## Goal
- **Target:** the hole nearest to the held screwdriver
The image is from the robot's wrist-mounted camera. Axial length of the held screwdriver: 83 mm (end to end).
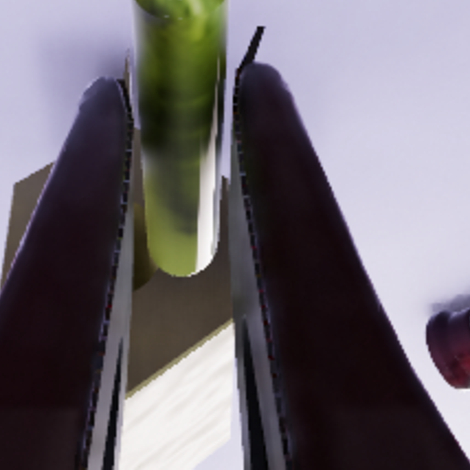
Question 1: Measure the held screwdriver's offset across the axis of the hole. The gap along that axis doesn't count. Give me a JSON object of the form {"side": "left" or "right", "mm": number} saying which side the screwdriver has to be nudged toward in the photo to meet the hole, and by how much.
{"side": "left", "mm": 7.9}
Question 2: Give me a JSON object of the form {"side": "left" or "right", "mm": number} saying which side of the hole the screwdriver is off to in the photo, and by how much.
{"side": "right", "mm": 7.9}
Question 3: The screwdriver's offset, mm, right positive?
7.9 mm
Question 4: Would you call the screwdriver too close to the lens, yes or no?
Yes
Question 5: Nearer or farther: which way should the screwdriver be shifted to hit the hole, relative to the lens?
Farther
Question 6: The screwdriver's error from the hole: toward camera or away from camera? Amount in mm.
Toward camera, 8.8 mm.
